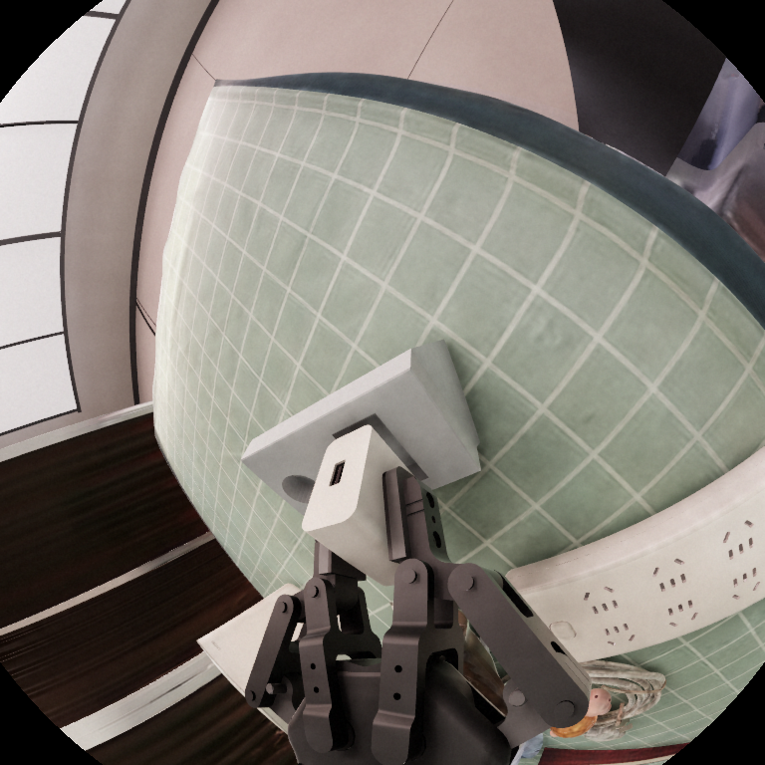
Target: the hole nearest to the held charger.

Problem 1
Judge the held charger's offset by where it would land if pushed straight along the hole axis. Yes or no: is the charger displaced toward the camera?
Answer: Yes
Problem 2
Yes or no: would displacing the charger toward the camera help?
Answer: No
